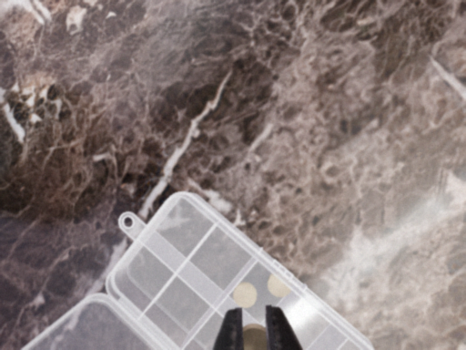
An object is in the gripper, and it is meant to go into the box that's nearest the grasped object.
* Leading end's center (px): [254, 337]
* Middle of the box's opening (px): [257, 304]
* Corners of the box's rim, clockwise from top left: [257, 261], [300, 297], [257, 346], [216, 309]
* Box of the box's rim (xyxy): [216, 261, 300, 346]
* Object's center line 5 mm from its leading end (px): [254, 346]
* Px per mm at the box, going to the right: 2.3
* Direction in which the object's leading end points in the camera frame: [0.05, -0.04, 1.00]
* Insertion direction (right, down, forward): [0.16, 0.00, 0.99]
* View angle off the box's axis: 26°

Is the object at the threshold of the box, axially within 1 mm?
No
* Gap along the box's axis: 25.2 mm
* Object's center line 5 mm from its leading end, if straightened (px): [252, 345]
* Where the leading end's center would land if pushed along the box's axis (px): [258, 304]

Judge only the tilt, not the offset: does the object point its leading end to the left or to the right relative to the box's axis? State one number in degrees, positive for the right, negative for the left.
-7

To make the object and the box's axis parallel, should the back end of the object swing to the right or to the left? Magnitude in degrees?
7° left

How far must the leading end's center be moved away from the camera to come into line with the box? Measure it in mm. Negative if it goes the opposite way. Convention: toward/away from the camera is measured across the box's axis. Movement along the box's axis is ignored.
+0.1

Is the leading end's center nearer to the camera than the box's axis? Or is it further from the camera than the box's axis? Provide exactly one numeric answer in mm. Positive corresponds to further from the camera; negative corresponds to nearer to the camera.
-0.1
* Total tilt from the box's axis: 7°
